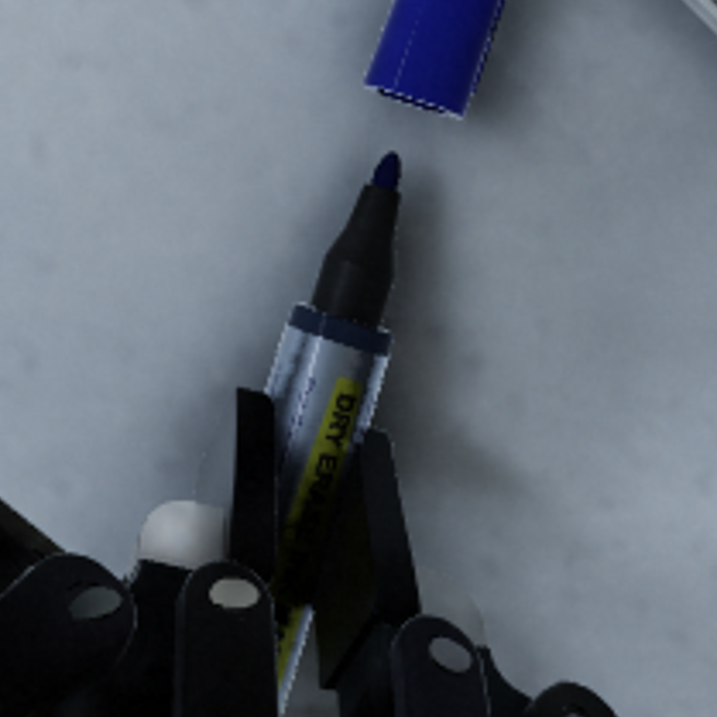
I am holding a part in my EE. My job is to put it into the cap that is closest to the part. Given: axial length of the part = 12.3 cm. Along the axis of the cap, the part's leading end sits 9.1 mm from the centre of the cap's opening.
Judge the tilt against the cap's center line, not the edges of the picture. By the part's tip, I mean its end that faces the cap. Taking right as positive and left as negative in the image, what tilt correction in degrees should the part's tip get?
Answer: 2°
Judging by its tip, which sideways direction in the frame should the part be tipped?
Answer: Right
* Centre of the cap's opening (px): (412, 101)
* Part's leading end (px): (394, 151)
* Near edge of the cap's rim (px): (413, 99)
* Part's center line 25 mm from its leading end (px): (353, 287)
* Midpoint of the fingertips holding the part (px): (294, 448)
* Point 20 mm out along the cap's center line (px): (374, 210)
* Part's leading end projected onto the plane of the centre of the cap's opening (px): (411, 102)
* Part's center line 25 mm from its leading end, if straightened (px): (347, 284)
